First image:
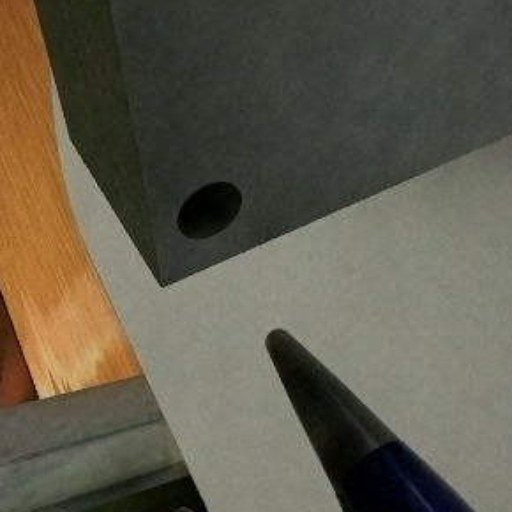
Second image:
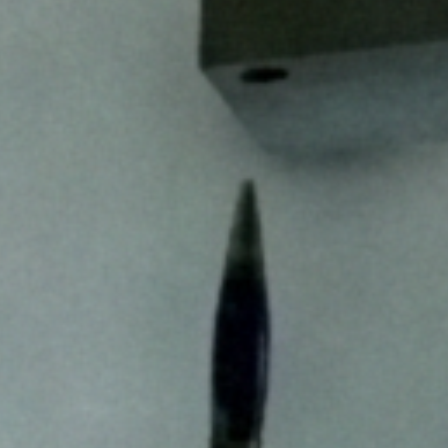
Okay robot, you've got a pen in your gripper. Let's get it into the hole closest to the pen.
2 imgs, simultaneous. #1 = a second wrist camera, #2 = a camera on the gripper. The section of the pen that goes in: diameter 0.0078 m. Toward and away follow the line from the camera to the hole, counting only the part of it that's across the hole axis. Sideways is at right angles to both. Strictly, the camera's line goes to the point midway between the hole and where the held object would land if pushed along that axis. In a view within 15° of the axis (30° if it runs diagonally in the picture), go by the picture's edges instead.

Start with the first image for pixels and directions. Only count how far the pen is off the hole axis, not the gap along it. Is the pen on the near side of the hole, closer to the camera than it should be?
No
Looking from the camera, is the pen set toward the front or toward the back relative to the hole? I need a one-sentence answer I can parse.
It is set toward the back.
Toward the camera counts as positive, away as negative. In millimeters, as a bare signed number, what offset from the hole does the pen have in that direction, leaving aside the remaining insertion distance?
-1.0
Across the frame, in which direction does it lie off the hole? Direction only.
left
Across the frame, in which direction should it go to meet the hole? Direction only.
right
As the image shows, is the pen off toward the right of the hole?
No
